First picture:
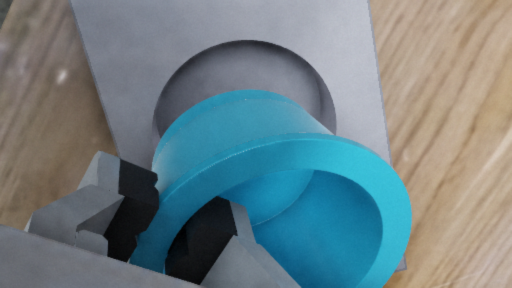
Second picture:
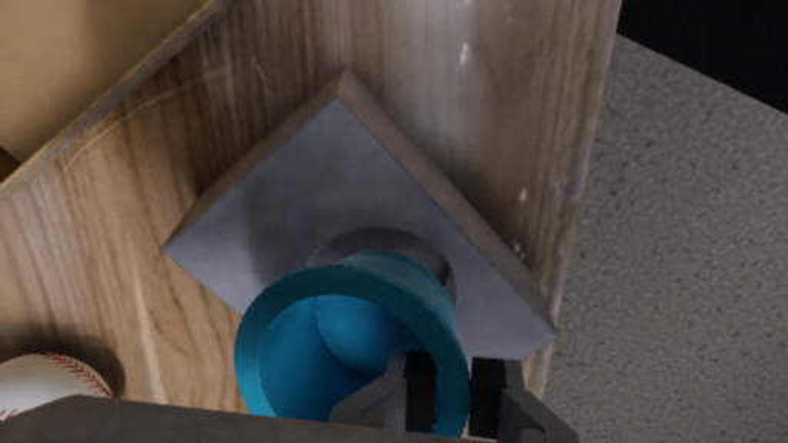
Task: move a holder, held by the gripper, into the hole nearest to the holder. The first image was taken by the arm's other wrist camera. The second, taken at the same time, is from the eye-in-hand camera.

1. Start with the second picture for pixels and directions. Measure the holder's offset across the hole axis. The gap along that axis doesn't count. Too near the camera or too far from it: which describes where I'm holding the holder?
Too near the camera.

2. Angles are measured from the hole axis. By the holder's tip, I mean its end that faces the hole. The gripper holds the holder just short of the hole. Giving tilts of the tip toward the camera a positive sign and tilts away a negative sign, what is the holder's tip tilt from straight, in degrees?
-9°

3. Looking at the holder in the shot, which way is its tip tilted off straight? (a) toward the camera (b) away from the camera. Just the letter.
b

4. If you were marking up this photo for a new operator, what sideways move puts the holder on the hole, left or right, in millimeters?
Left, 2.3 mm

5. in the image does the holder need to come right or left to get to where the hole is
left

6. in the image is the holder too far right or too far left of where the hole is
too far right

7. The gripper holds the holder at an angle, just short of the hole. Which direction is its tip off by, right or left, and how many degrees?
Right, 15 degrees
